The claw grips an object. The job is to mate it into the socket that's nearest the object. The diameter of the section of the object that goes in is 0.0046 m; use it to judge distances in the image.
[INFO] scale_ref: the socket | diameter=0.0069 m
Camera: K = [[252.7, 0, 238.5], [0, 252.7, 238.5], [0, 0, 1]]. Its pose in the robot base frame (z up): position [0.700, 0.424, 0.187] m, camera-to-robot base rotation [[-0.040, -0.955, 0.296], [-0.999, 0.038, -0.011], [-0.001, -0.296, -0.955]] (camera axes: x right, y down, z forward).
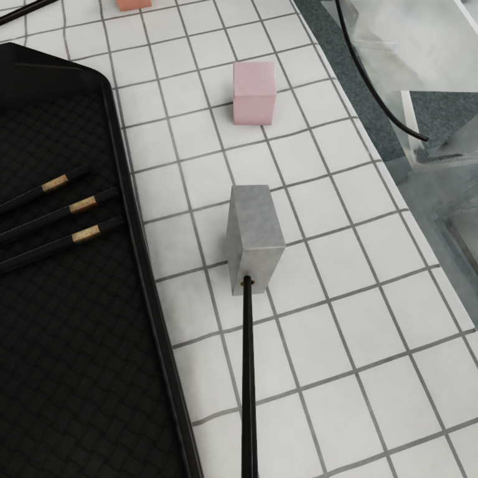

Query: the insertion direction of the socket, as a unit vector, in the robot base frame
[0.95, 0.10, -0.29]
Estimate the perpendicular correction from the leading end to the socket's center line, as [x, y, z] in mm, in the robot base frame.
[-2.7, -0.3, -8.8]
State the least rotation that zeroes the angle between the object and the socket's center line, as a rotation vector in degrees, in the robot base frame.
[3, -4, 8]
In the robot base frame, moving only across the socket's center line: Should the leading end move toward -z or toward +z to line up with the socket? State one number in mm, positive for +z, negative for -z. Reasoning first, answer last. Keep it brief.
Move to the right ≈ -0.5 mm, along [0.12, -0.99, 0.05]
Move away from the viewer ≈ 9.2 mm, along [-0.28, -0.09, -0.95]
z: -0.5 × 0.05 + 9.2 × -0.95 = -8.8 mm
Final answer: -8.8
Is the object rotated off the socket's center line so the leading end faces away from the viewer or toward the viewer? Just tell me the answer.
Away
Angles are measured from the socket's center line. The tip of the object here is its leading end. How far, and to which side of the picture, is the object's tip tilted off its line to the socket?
8° to the right
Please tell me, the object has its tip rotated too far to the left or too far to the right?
Too far to the right.
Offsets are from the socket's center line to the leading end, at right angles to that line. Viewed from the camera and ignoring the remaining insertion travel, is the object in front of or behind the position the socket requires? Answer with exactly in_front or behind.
in_front
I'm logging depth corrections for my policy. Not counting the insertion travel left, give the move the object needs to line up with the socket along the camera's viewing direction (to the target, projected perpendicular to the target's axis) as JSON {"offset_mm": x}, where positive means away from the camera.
{"offset_mm": 9.2}
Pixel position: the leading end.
(247, 276)
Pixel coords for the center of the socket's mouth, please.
(247, 283)
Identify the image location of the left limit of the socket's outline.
(241, 284)
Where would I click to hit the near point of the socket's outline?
(247, 280)
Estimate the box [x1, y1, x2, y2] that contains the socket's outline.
[241, 280, 253, 285]
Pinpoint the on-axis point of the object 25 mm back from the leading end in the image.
(247, 323)
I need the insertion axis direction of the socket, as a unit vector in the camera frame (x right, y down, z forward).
[-0.14, -0.82, 0.56]
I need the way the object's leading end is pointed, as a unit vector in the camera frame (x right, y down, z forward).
[0.01, -0.79, 0.62]
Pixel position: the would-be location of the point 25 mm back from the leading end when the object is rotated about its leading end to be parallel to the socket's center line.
(255, 324)
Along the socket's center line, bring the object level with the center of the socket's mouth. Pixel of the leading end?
(247, 276)
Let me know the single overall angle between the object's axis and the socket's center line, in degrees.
9
